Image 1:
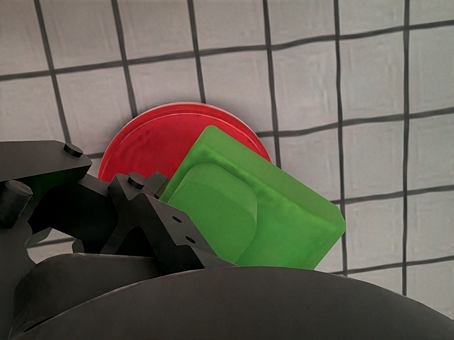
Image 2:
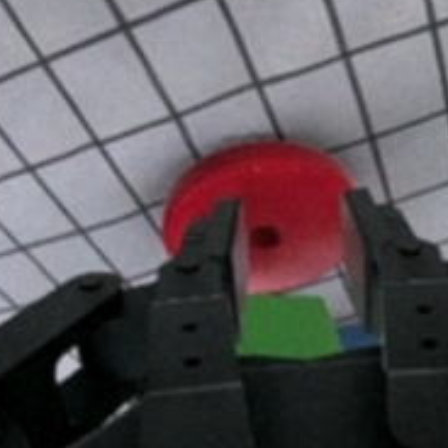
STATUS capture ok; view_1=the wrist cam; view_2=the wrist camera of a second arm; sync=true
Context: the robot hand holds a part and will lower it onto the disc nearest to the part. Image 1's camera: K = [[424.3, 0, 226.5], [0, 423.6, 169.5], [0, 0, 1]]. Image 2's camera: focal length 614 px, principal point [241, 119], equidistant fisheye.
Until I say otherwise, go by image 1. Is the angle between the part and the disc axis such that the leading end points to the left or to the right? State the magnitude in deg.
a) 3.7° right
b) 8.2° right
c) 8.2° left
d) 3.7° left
b
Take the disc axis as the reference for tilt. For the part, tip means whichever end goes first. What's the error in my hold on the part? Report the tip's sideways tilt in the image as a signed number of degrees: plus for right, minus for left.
8.2°
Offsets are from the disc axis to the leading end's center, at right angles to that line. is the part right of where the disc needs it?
yes
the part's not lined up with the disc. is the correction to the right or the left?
to the left
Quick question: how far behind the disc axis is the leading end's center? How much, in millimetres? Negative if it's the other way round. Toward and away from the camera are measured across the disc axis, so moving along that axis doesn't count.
-2.7
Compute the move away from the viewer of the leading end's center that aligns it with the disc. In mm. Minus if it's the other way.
2.7
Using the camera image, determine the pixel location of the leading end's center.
[232, 226]
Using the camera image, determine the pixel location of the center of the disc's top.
[187, 195]
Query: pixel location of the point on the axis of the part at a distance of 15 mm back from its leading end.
[230, 241]
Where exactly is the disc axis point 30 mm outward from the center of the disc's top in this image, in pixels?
[185, 217]
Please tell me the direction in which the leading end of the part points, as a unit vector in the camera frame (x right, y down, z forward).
[0.08, -0.28, 0.96]
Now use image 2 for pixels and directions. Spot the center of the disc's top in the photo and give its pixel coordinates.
[264, 238]
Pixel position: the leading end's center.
[230, 339]
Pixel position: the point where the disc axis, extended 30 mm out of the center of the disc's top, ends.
[270, 289]
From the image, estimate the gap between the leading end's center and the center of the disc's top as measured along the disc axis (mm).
49.9
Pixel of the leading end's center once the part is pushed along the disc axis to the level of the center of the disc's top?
[224, 251]
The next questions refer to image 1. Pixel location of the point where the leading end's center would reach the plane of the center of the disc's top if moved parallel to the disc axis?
[225, 189]
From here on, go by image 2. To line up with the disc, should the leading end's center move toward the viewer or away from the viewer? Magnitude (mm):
7.3 mm toward
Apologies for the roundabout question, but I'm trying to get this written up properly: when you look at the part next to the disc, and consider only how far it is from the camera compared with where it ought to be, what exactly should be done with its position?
Move it closer to the camera
